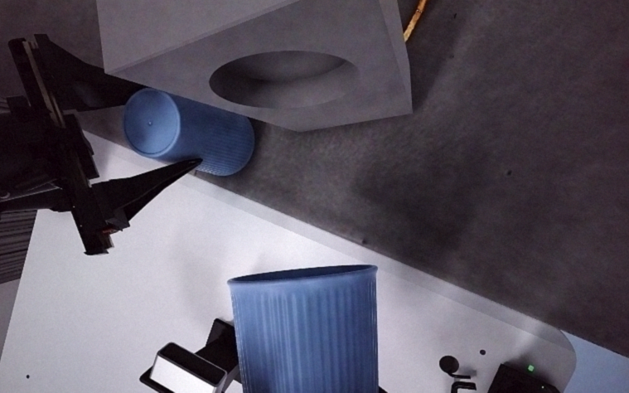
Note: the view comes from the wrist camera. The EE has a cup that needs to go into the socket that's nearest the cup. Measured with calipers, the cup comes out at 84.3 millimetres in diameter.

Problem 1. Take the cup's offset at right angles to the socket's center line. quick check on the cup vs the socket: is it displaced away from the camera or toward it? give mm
toward the camera, 9 mm
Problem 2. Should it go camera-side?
No.
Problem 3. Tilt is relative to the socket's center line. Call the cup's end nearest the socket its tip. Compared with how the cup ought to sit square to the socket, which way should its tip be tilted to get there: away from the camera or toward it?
Toward it
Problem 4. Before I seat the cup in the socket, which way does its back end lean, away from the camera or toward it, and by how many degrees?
Toward the camera, by 15 degrees.
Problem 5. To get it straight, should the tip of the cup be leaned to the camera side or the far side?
Lean it 15° to the camera side.
